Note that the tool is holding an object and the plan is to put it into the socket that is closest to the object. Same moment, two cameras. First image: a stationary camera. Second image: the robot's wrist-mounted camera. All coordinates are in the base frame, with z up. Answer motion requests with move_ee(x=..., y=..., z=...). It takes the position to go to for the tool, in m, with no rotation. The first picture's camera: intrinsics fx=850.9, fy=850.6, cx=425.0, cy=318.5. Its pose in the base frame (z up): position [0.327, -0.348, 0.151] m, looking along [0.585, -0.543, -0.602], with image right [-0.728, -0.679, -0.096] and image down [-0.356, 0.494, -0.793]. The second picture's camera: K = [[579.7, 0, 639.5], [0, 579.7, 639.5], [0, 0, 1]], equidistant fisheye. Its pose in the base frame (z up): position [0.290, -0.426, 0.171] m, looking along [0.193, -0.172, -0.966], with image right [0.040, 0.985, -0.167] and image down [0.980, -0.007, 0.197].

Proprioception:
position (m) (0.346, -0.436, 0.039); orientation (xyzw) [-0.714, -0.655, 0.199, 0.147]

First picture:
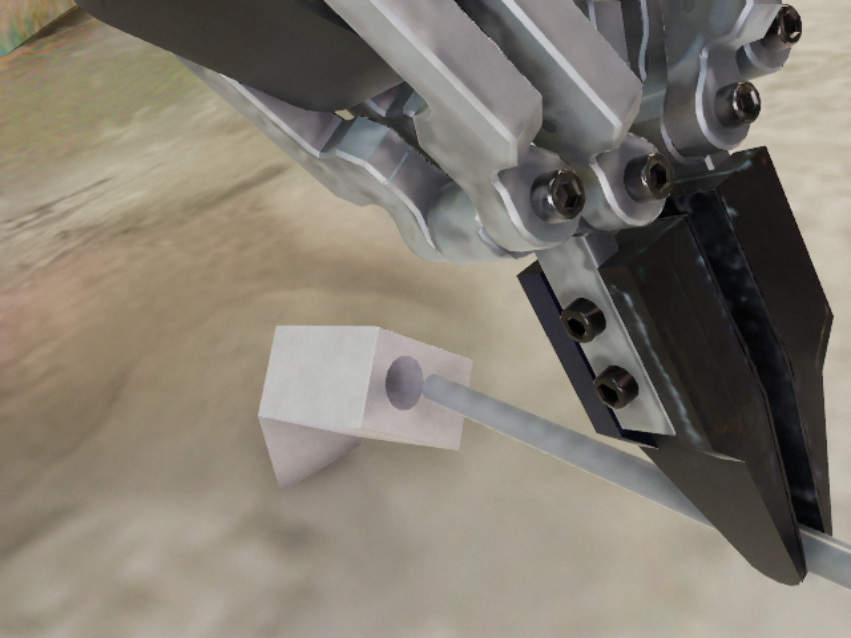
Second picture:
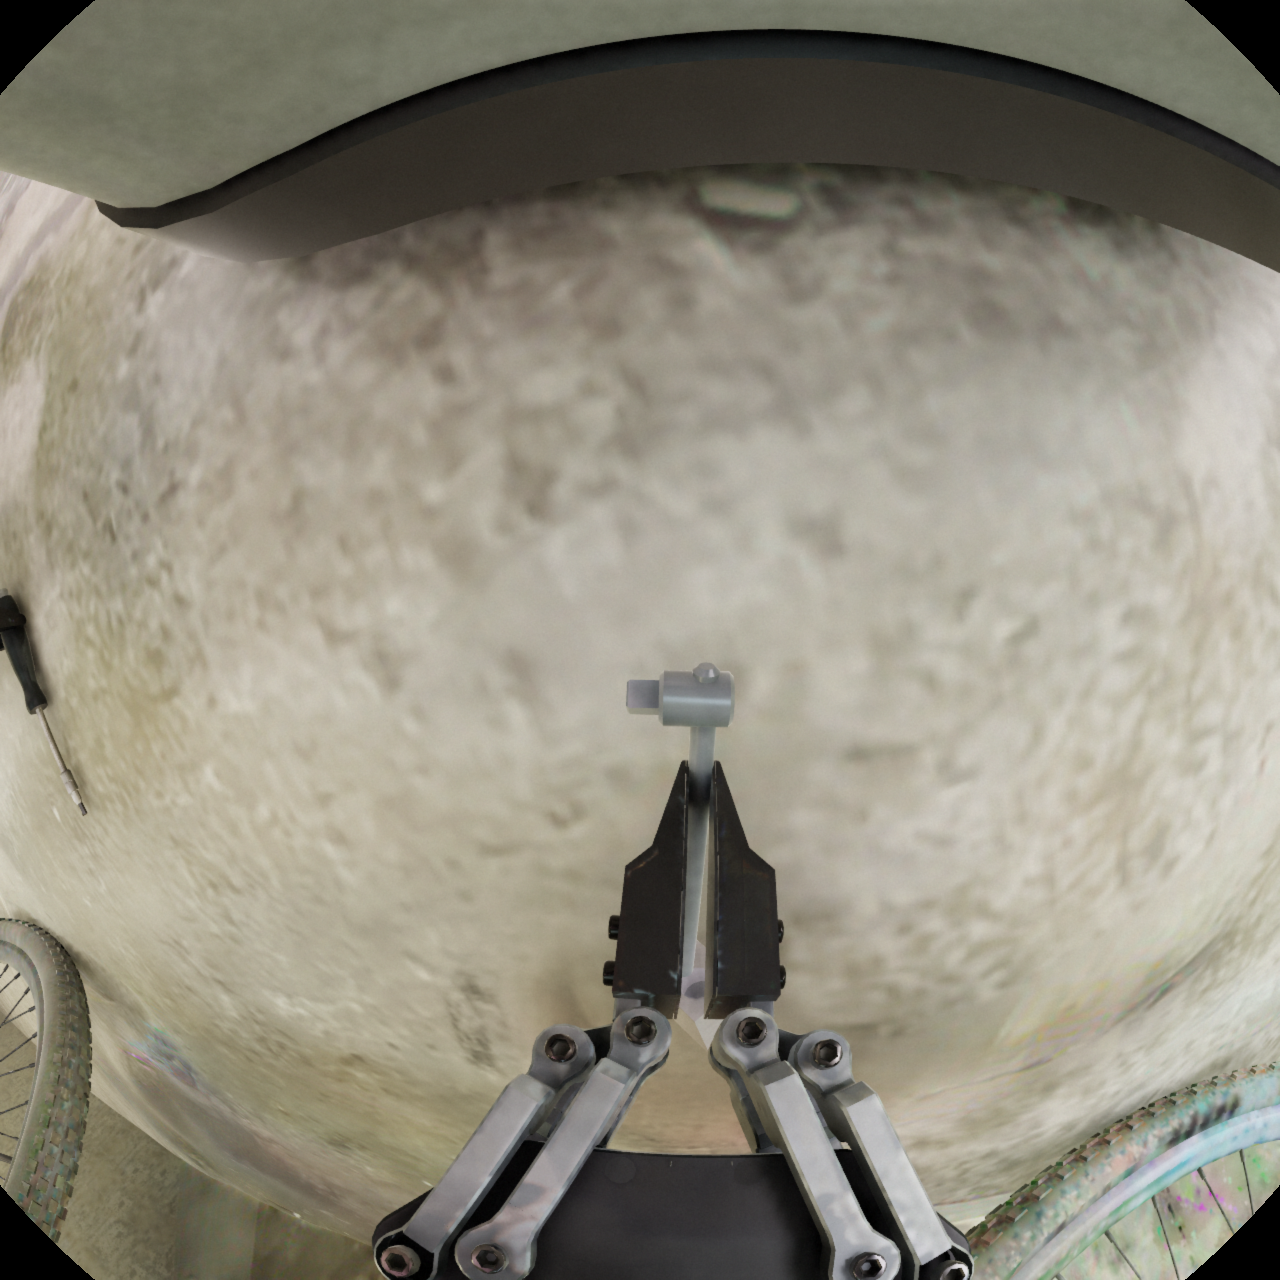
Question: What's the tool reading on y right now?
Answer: -0.436

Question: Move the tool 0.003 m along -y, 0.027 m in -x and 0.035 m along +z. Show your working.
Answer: Now at (0.346, -0.436, 0.039)
Move by (-0.027, -0.003, 0.035)
x: 0.346 - 0.027 = 0.319
y: -0.436 - 0.003 = -0.439
z: 0.039 + 0.035 = 0.074
Final answer: move_ee(x=0.319, y=-0.439, z=0.074)

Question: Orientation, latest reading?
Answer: [-0.714, -0.655, 0.199, 0.147]
